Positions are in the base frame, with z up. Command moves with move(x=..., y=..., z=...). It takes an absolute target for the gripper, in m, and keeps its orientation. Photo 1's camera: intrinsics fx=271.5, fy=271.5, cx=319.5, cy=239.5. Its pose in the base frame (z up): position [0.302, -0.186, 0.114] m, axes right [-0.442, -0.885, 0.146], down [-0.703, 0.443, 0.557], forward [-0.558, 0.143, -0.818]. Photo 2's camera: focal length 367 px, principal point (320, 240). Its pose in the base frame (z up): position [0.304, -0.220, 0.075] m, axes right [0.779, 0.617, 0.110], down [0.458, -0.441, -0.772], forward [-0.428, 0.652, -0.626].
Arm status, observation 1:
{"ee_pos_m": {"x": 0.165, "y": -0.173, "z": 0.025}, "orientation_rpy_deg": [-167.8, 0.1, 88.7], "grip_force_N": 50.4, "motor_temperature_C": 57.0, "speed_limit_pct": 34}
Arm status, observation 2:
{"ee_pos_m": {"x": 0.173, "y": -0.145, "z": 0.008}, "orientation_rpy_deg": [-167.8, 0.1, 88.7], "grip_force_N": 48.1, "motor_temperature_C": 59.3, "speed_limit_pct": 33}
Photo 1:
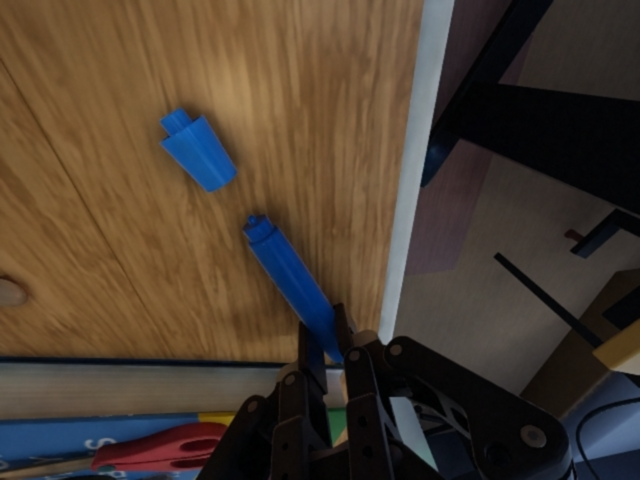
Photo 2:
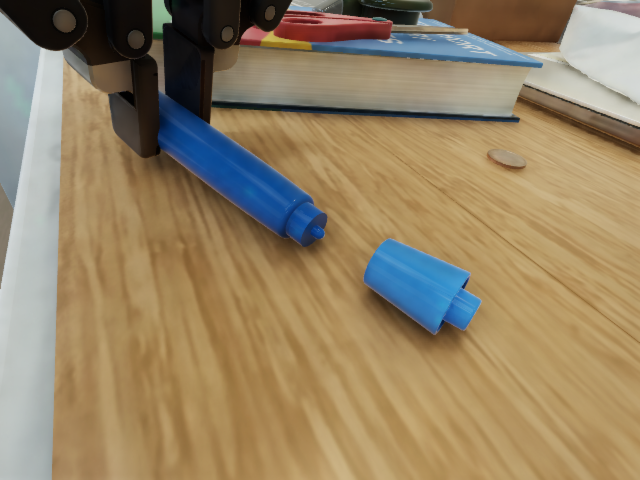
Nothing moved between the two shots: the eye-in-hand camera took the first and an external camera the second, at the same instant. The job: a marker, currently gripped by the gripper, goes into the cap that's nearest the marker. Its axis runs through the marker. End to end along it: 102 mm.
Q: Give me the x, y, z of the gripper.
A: {"x": 0.173, "y": -0.145, "z": 0.008}

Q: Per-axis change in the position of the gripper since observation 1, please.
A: {"x": 0.008, "y": 0.028, "z": -0.017}
